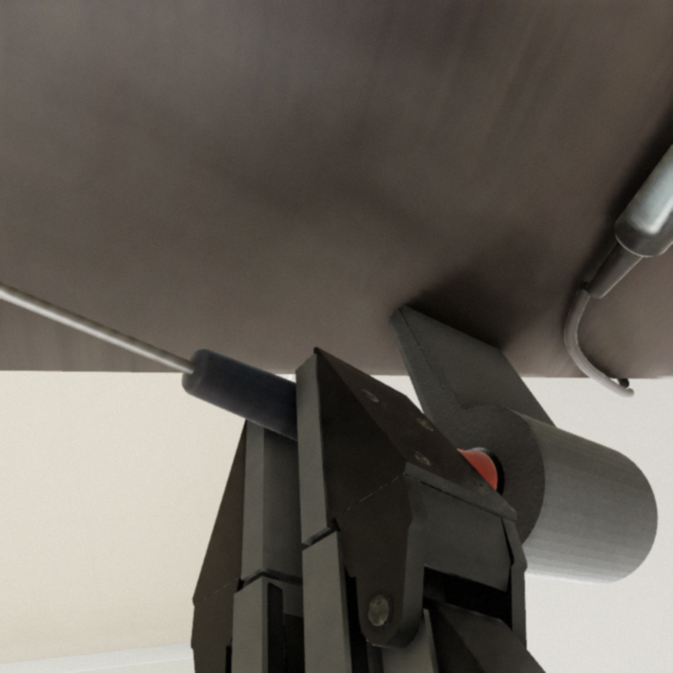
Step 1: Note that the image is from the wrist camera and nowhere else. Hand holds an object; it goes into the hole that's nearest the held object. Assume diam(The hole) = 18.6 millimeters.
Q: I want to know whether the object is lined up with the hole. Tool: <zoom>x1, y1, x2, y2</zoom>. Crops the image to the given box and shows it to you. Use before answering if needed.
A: <zoom>410, 410, 560, 560</zoom>
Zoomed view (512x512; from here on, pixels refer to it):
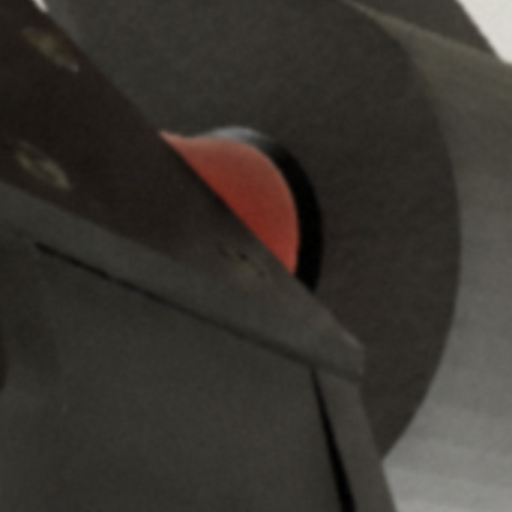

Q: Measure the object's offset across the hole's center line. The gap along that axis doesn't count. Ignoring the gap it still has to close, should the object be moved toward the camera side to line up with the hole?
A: No

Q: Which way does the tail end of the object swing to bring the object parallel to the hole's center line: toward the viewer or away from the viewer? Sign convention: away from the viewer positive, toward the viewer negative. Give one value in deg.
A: 0
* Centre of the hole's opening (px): (223, 246)
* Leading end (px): (210, 250)
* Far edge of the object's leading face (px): (128, 229)
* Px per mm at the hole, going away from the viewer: 10.2
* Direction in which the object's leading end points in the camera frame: [0.75, 0.39, 0.54]

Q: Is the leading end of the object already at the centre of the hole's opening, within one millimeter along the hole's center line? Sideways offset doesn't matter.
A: No
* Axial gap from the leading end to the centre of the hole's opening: 7.8 mm
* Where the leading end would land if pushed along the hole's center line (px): (278, 267)
